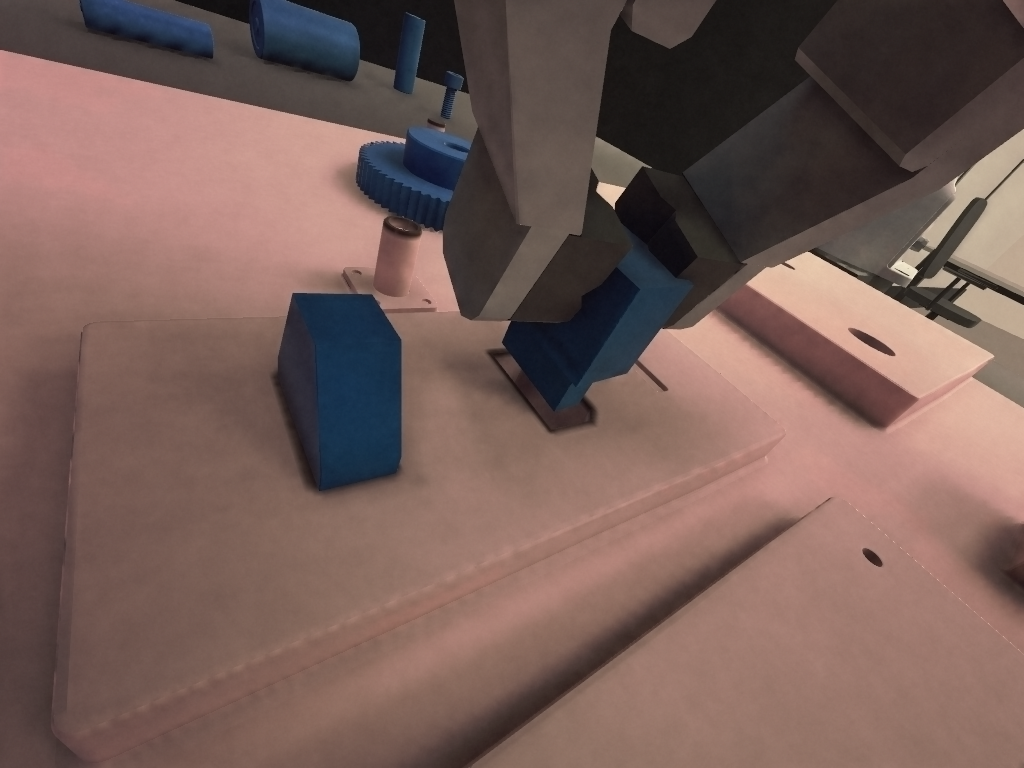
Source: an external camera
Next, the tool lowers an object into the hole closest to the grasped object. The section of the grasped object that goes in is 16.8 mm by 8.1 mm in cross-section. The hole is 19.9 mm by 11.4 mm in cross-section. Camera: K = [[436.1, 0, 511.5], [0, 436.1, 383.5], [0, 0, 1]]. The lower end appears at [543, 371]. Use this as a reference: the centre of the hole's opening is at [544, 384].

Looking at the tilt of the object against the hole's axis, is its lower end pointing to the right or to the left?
Left
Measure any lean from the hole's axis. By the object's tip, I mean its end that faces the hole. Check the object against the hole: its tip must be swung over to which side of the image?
Right
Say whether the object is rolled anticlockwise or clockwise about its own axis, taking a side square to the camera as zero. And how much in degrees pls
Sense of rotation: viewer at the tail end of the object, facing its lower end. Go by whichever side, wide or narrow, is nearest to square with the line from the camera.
34 deg clockwise
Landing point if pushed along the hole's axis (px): [535, 386]
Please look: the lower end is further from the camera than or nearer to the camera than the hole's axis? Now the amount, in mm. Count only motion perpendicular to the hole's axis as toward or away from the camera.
2 mm nearer
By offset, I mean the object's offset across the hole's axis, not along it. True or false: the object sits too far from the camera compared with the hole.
False
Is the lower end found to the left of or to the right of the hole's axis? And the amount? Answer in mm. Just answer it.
1 mm left
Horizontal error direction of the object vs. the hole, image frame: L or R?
L
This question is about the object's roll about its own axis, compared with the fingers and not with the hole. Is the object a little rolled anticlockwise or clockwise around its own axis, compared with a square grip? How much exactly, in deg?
11 deg anticlockwise
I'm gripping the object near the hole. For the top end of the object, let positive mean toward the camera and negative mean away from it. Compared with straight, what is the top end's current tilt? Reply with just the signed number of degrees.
5
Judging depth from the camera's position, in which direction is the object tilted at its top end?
Toward the camera's position
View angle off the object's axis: 52 deg
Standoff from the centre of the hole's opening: 4 mm
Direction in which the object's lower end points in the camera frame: [-0.35, 0.67, 0.66]
